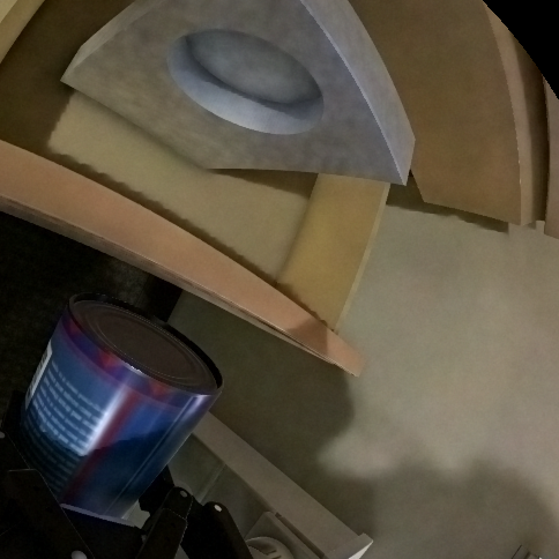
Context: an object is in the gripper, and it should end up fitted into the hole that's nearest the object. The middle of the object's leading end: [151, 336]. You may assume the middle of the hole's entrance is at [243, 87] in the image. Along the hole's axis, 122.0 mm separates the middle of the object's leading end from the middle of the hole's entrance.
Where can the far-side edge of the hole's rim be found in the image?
[230, 121]
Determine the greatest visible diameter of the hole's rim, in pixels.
167
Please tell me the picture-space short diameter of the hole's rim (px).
88
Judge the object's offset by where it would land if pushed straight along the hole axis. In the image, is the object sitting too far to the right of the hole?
Yes
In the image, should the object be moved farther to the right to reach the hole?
No
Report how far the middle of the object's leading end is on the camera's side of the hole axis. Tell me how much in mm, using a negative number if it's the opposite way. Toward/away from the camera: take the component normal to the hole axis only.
-1
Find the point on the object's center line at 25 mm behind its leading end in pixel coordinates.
[122, 383]
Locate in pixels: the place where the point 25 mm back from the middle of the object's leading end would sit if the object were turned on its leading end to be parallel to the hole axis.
[127, 389]
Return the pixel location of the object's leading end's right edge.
[224, 379]
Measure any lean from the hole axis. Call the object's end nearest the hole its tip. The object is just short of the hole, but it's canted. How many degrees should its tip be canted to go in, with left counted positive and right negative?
+6°
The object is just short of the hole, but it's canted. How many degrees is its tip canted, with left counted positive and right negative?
-6°
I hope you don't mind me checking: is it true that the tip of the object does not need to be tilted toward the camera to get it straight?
Yes
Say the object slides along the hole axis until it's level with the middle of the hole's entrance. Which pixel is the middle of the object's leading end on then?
[256, 94]
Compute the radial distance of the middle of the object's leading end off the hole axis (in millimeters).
7
